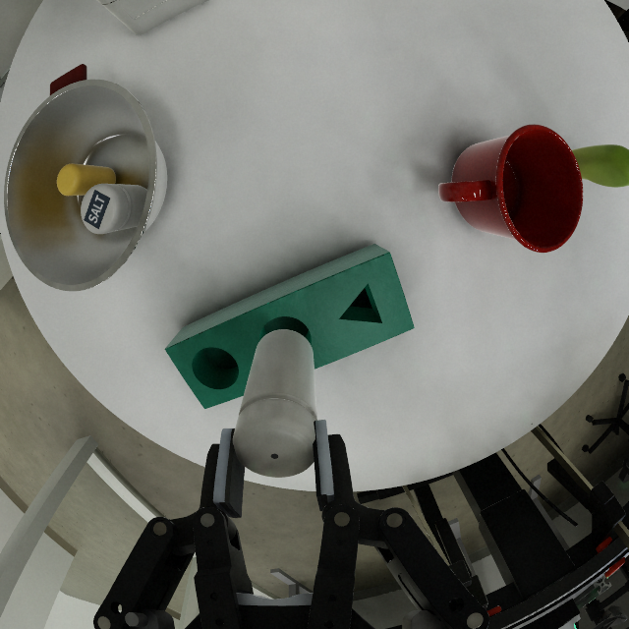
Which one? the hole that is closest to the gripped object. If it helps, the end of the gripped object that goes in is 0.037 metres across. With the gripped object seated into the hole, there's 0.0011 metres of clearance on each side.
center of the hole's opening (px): [285, 340]
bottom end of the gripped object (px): [284, 353]
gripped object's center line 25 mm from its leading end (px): [282, 375]
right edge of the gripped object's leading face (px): [312, 356]
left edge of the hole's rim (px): [259, 338]
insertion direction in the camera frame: [-0.05, -0.35, 0.94]
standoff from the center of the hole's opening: 33 mm
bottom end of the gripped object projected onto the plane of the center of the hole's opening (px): [286, 333]
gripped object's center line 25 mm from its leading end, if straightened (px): [283, 373]

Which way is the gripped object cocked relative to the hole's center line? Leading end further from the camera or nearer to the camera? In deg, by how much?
2° nearer

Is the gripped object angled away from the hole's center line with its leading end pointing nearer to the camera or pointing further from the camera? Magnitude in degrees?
2° nearer

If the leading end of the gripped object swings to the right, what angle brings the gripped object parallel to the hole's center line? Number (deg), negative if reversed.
-1

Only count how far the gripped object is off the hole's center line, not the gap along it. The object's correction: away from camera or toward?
Away from the camera.
